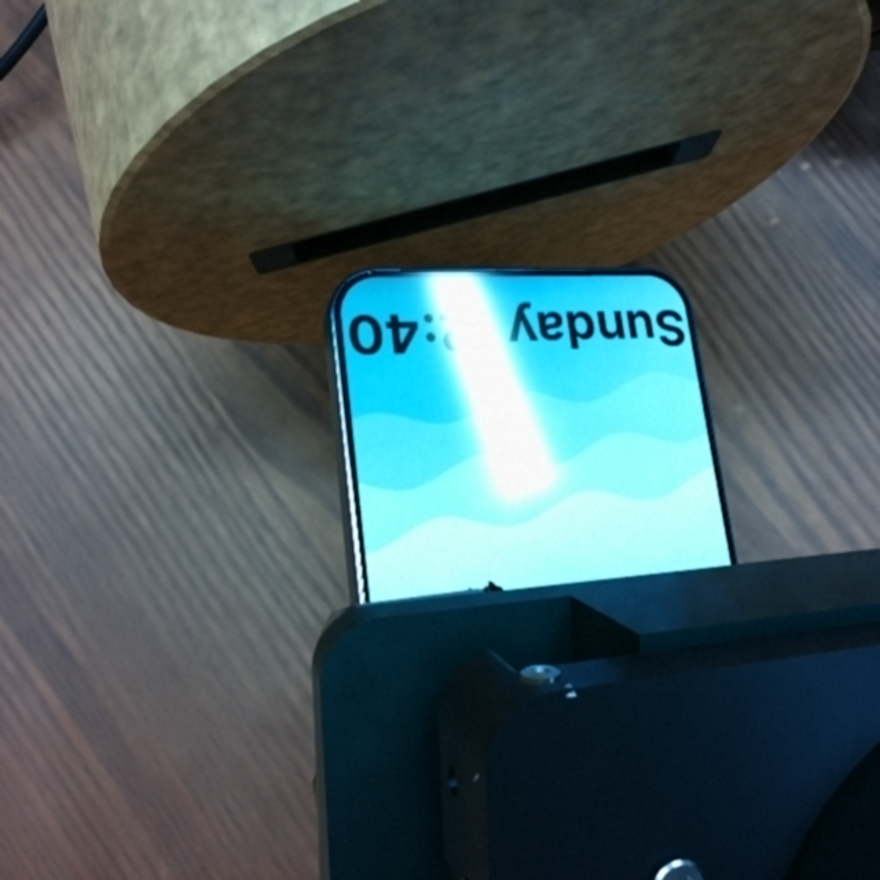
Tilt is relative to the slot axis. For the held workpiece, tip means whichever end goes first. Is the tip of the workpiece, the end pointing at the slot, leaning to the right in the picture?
Yes
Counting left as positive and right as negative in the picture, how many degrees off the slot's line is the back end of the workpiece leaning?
8°
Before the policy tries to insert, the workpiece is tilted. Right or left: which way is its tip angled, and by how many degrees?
Right, 8 degrees
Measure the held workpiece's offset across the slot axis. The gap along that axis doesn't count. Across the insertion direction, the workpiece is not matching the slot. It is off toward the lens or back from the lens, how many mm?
Back from the lens, 8 mm.
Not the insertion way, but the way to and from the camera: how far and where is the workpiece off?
8 mm too far from the camera
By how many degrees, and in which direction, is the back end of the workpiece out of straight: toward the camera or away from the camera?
2°, toward the camera
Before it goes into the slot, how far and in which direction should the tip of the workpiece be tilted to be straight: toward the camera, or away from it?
2° toward the camera
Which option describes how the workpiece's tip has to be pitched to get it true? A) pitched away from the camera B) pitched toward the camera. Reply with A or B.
B
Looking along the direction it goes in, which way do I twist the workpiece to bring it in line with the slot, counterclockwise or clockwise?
Twist it 17° counterclockwise.
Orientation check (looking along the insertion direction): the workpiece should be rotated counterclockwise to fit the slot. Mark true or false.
True
